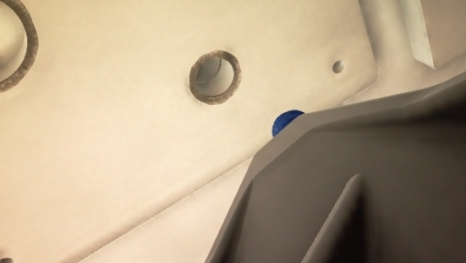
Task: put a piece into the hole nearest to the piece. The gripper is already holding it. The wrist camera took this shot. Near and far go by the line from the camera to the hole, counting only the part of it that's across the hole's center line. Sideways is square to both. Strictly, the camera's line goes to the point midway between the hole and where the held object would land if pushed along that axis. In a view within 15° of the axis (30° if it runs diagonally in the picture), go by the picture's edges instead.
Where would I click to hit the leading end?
(292, 128)

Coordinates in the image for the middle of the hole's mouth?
(215, 78)

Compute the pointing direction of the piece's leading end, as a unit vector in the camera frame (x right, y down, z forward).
[-0.12, -0.29, 0.95]

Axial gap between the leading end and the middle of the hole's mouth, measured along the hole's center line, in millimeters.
26.4 mm

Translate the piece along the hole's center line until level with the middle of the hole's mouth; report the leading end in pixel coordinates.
(239, 78)

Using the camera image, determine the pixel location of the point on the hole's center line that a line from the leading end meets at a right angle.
(264, 129)

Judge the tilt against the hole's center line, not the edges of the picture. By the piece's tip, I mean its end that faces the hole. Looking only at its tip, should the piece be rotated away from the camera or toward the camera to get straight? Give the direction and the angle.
Toward the camera, 17.4°

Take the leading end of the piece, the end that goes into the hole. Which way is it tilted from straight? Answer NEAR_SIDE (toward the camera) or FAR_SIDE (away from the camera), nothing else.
FAR_SIDE

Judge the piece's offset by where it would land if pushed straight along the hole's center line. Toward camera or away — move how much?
4.6 mm toward the camera.

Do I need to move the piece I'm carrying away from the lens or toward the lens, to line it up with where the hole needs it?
I need to move it toward the lens.

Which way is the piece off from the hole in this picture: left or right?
right

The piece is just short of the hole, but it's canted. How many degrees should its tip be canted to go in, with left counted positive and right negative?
+5.7°

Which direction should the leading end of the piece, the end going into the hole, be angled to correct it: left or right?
left
